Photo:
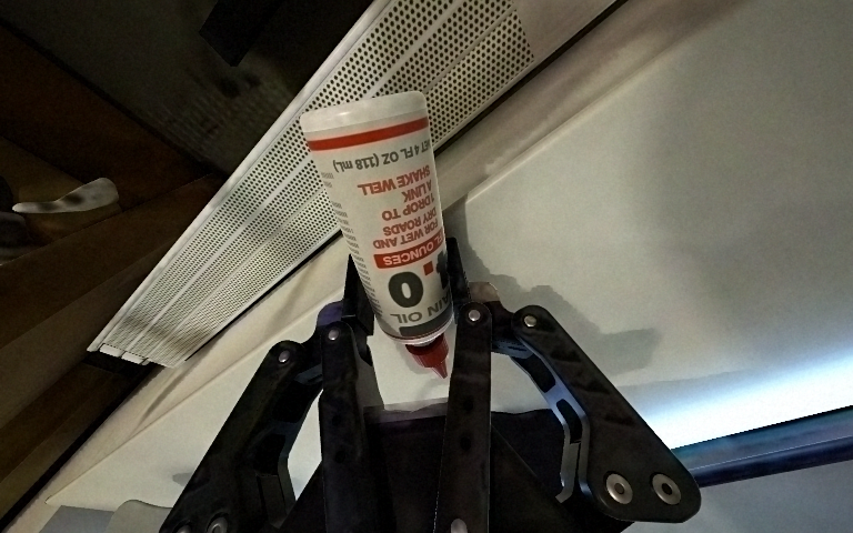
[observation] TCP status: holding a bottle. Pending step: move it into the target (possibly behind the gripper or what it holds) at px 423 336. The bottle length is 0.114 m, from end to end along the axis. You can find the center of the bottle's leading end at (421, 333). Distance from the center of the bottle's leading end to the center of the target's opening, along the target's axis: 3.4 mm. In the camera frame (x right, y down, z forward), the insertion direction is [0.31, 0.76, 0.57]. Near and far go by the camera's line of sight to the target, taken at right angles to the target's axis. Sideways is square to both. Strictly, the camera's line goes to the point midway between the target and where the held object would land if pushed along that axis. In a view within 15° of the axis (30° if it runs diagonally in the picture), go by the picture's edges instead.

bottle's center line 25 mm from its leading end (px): (413, 301)
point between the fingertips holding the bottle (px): (406, 254)
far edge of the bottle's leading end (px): (416, 322)
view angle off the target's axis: 41 degrees
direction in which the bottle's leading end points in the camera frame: [0.16, 0.81, 0.56]
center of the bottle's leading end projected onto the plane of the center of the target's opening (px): (423, 336)
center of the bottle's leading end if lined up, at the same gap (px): (422, 333)
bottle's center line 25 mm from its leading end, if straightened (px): (406, 304)

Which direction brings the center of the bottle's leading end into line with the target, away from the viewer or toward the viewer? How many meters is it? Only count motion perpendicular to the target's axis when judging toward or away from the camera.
0.0002 m toward

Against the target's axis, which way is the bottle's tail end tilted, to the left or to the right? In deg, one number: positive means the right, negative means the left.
9
